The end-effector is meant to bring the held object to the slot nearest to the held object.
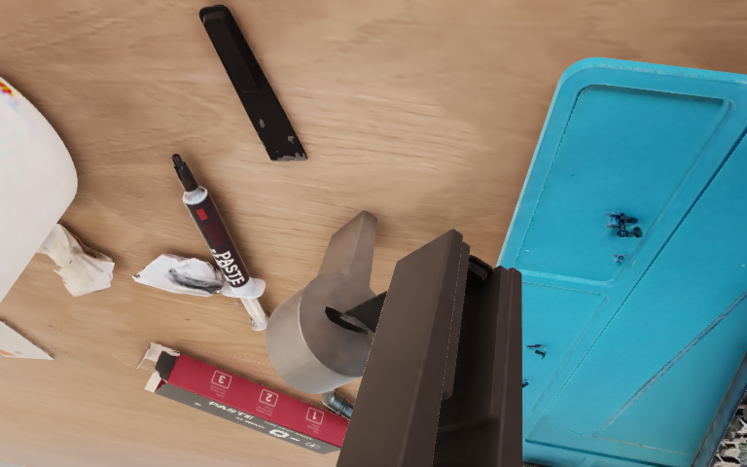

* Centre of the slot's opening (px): (346, 322)
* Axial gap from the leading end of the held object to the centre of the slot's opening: 3.5 mm
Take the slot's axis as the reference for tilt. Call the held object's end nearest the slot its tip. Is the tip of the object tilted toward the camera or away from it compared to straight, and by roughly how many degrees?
Away from the camera, 3°
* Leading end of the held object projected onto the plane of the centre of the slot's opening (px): (350, 328)
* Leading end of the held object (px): (356, 325)
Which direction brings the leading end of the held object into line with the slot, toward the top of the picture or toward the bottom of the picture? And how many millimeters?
2.5 mm up
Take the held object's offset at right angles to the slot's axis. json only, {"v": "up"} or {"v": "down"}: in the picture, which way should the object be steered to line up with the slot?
{"v": "up"}
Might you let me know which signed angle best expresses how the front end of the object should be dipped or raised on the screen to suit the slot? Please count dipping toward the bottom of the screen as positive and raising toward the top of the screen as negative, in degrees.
+2°
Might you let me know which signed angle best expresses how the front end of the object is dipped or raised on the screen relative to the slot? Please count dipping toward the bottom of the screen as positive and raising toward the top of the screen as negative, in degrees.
-2°
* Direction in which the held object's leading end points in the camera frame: [-0.56, 0.38, 0.74]
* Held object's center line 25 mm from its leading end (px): (400, 304)
